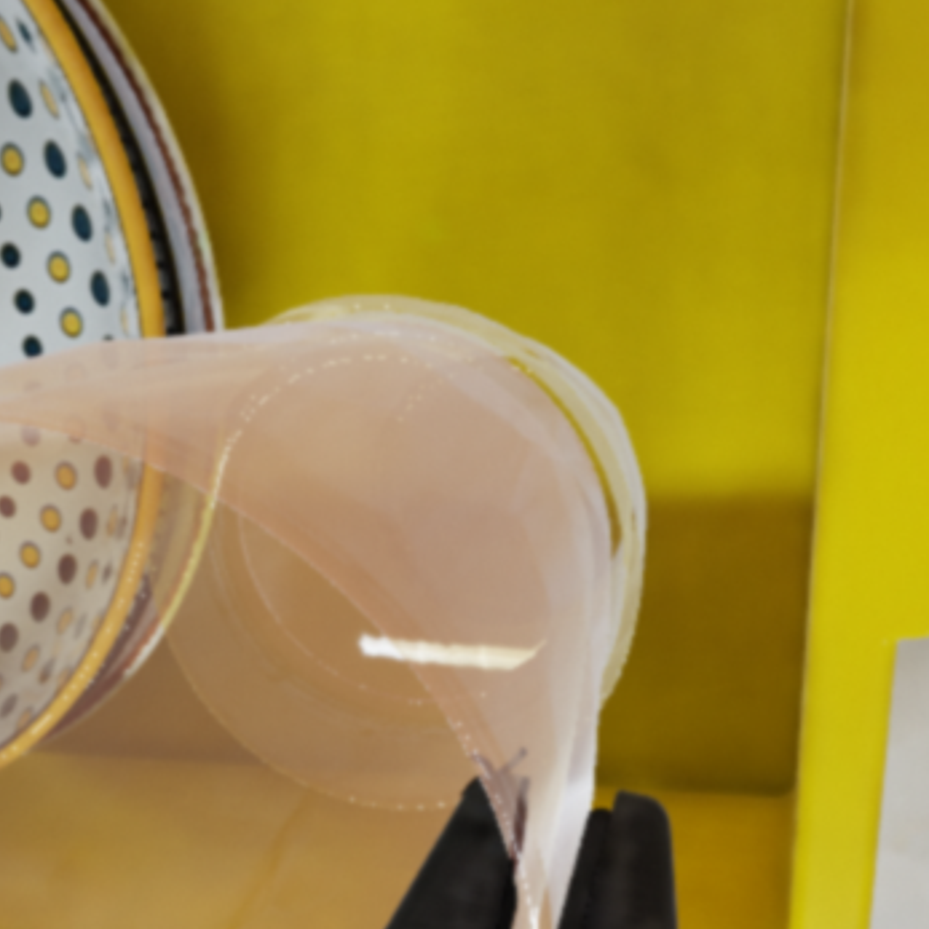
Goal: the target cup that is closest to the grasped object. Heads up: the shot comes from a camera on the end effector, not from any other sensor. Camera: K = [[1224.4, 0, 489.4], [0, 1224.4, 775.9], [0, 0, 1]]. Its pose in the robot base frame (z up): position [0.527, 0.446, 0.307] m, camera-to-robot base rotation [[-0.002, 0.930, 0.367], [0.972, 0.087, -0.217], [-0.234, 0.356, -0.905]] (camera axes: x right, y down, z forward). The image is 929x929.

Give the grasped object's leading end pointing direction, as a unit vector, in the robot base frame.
[-0.15, 0.03, -0.99]

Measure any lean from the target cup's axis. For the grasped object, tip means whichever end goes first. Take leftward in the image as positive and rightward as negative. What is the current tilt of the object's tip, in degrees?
-1.8°

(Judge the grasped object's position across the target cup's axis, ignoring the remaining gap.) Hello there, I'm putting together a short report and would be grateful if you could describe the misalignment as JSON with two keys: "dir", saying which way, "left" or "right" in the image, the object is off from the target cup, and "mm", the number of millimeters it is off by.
{"dir": "right", "mm": 9.0}

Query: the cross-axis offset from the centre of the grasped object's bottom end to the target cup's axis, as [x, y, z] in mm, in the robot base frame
[8.4, -9.0, 0.0]

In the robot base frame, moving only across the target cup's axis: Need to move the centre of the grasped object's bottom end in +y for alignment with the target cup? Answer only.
No

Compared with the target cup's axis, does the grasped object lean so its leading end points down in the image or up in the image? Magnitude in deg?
Up, 8.8°

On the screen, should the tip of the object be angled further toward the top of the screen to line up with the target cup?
No

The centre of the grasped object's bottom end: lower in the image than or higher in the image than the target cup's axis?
Higher
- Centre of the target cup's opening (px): (380, 572)
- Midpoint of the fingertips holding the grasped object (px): (544, 835)
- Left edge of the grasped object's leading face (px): (214, 529)
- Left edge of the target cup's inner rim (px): (155, 560)
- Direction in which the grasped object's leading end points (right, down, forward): [0.26, -0.49, 0.83]
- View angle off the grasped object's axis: 27.2°
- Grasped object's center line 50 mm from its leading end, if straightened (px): (271, 622)
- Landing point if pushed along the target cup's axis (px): (433, 523)
